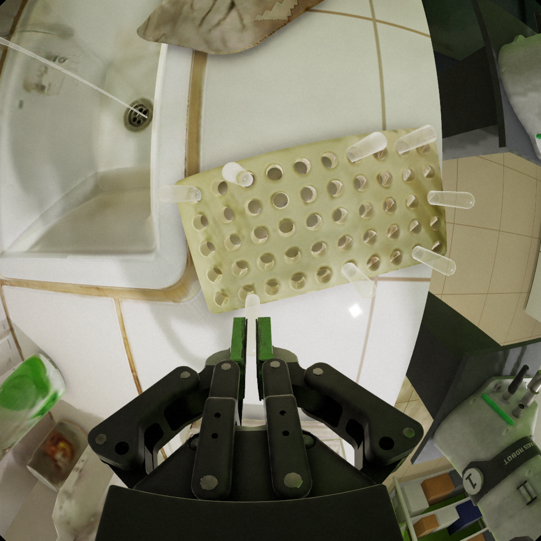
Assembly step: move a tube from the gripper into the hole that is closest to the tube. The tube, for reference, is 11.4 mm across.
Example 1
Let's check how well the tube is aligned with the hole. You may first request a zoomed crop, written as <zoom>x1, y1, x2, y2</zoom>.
<zoom>190, 260, 290, 360</zoom>
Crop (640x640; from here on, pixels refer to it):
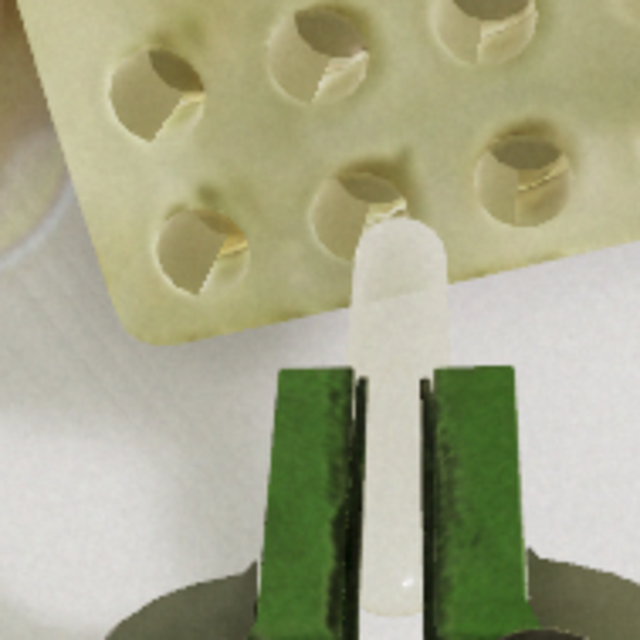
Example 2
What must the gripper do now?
Swing the tube's rear end 4.3° left, pivoting on its leading end. Move the tube 6.1 mm left and 2.5 mm towards the camera. Then slide it straight in.
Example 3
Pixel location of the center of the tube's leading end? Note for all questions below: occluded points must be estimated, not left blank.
[400, 258]
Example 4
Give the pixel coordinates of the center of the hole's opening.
[360, 218]
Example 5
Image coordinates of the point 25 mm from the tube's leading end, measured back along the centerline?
[398, 348]
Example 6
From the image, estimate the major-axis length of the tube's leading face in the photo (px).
91
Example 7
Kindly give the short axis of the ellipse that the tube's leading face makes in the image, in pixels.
83
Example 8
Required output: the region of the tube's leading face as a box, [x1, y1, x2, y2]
[355, 216, 445, 300]
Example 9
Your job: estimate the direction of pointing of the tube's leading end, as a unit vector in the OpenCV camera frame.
[-0.05, -0.29, 0.96]
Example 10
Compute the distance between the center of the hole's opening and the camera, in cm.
21.0 cm
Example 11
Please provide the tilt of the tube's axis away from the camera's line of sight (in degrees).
23.2
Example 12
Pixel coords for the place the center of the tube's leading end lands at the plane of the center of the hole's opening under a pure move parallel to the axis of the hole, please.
[402, 248]
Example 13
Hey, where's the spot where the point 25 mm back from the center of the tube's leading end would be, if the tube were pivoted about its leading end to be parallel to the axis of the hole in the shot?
[381, 346]
